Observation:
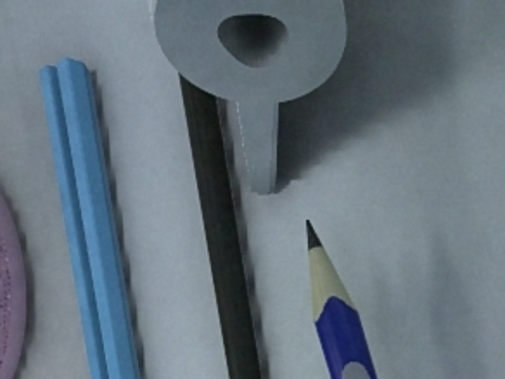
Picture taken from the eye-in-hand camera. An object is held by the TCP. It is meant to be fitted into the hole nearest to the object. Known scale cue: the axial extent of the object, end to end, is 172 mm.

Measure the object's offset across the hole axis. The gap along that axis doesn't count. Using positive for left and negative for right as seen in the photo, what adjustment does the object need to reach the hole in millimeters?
+3.7 mm
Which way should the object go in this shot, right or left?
It should go left.
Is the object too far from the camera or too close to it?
Too far from the camera, by 7.7 mm.
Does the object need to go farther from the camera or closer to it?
Closer to the camera, by 7.7 mm.
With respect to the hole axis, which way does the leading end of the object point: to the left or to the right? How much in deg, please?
8° left
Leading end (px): (307, 220)
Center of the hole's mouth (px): (254, 40)
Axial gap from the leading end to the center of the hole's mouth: 21.4 mm
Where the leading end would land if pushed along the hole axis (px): (285, 80)
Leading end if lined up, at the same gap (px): (278, 196)
